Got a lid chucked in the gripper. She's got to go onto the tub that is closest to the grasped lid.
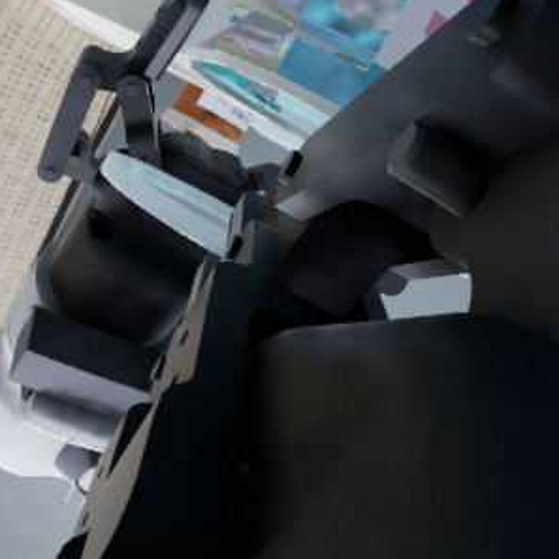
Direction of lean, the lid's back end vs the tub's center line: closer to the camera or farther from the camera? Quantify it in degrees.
1 deg closer

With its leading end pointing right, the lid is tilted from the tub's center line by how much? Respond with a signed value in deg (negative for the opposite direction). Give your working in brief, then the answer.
Leading end at x=249, y=227
10 mm back along its center line: x=234, y=253
If it were straight, that would be at x=235, y=253
The difference has a component of 0.2 px left
At about 3.07 px/mm, that's 0.2 / 3.07 = 0.1 mm
Its back end leans asin(0.1 / 10) = 1° that way, so its leading end points right
Answer: +1

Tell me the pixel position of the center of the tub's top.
x=306, y=127

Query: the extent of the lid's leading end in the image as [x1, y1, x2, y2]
[110, 151, 387, 307]

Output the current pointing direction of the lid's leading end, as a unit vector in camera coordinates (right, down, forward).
[0.48, -0.87, -0.04]

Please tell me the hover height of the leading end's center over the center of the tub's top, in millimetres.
37.8

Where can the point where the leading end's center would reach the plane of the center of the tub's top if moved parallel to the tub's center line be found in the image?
x=305, y=124
